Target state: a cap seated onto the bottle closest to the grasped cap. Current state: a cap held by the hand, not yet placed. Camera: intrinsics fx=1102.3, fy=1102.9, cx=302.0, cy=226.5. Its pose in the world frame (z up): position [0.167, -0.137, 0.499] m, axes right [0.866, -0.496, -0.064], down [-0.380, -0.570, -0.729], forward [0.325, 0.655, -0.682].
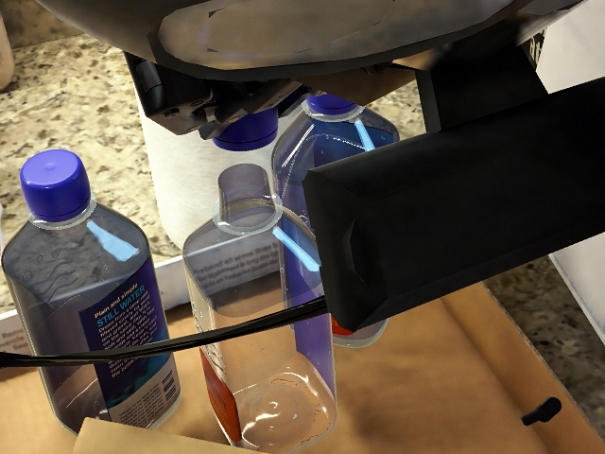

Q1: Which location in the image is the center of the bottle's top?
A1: (243,179)
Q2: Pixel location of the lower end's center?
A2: (244,136)
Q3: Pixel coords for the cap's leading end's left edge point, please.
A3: (211,140)
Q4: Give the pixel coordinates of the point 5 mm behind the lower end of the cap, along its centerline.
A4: (243,126)
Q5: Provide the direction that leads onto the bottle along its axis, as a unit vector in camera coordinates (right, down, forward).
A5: [0.06, 0.73, 0.68]
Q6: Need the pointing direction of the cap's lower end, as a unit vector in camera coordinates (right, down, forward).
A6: [0.07, 0.85, 0.53]
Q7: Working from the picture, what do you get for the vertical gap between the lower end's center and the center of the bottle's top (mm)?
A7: 24.7
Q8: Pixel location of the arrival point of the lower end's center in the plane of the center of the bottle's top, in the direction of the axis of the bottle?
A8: (250,179)
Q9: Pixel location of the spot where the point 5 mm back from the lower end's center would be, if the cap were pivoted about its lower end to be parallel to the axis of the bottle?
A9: (243,127)
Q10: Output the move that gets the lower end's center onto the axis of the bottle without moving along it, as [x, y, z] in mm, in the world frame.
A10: [-2.7, 1.9, 0.0]
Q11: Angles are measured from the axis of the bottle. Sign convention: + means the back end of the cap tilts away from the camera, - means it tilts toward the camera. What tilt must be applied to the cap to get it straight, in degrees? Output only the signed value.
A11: -11
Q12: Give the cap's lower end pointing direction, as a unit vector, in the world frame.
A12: [-0.09, -0.17, -0.98]
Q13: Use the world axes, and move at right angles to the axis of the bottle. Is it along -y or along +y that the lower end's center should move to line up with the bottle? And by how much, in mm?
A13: 1.9 mm +y
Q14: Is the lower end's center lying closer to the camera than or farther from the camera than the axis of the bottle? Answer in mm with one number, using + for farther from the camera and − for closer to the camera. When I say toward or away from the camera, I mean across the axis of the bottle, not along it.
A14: -0.7
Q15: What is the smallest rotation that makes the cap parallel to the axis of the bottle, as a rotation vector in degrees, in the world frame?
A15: [10, -5, 0]
